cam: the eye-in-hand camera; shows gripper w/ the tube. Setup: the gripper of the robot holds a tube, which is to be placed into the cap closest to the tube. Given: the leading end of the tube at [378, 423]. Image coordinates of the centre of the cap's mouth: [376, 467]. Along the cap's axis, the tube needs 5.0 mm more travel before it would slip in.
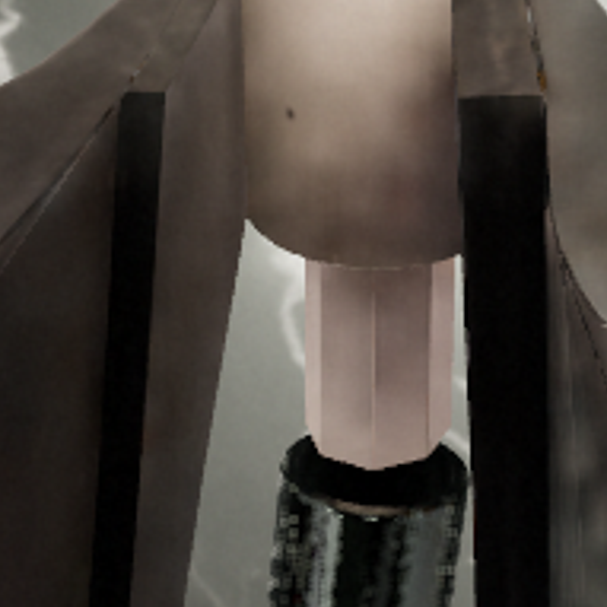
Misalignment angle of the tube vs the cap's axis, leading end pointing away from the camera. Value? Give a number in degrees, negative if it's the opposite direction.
10.9
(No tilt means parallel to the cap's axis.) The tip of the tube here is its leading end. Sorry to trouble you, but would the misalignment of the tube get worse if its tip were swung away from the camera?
Yes
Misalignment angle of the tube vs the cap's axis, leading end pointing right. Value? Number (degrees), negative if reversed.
5.2
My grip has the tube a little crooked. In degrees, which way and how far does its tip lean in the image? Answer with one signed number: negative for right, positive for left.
-5.2°
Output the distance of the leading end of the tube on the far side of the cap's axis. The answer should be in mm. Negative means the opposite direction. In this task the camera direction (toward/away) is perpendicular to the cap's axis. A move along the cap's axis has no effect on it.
-1.6
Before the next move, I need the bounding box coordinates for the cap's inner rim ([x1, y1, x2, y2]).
[297, 430, 454, 507]
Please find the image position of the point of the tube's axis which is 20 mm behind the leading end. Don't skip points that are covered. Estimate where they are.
[380, 227]
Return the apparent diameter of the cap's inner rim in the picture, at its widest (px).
158
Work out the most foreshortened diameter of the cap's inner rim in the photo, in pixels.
76
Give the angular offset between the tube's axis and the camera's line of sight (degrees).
53.6
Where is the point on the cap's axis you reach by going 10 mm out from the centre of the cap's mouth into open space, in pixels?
[388, 363]
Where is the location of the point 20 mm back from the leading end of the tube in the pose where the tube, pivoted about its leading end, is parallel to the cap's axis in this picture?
[403, 210]
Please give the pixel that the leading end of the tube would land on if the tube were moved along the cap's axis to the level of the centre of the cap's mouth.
[372, 475]
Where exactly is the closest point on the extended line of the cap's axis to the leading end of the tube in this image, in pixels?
[382, 415]
